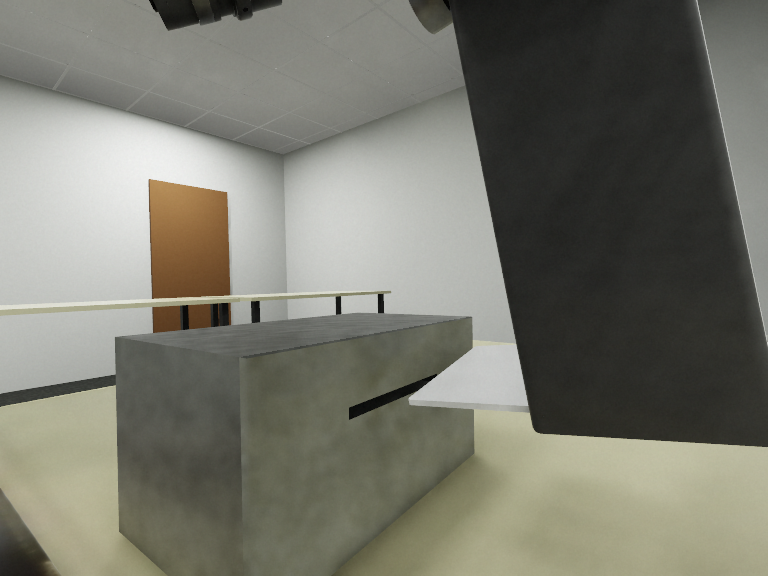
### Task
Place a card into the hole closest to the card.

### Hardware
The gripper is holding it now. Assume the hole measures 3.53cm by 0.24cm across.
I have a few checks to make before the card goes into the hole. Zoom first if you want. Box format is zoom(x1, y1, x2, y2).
zoom(300, 240, 550, 490)
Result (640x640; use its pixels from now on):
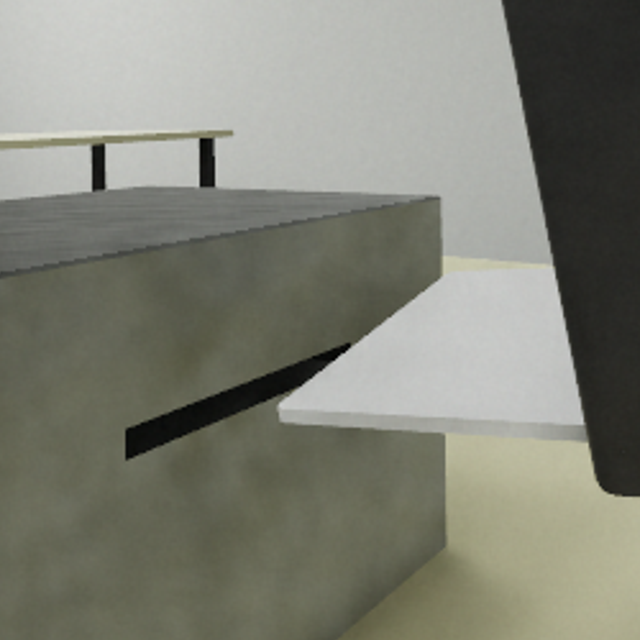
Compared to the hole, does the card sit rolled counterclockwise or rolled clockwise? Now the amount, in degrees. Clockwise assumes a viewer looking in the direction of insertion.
counterclockwise, 10 deg
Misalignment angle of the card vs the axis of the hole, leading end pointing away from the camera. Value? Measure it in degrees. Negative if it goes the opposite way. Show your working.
If it were straight, the card would be seen about 63° from end-on
It's seen about 61° from end-on
Its tail end leans 63 - 61 = 2° towards the camera, so its leading end points away from the camera
So: 2
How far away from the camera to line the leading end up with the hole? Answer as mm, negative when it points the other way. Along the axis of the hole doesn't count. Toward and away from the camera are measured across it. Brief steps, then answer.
Leading end at (376, 335), hole at (255, 392)
Gap along the axis ≈ 10.1 mm
Pushed straight in, it lands at (279, 322)
Its miss has a component of 14.5 px away from the camera
Scale that way ≈ 5.89 px/mm
Offset = 14.5 / 5.89 = 2.5 mm
So: -2.5
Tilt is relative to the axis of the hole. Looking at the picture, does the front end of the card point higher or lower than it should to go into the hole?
lower
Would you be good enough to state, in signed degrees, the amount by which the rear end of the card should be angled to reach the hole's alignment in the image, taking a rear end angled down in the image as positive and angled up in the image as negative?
+6°
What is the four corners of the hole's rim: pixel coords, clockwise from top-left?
(125, 429), (350, 341), (350, 365), (125, 460)
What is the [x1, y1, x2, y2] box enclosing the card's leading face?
[273, 271, 451, 422]
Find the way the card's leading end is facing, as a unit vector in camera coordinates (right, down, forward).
[-0.79, 0.12, 0.60]
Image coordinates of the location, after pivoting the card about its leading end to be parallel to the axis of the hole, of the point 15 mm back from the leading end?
(545, 357)
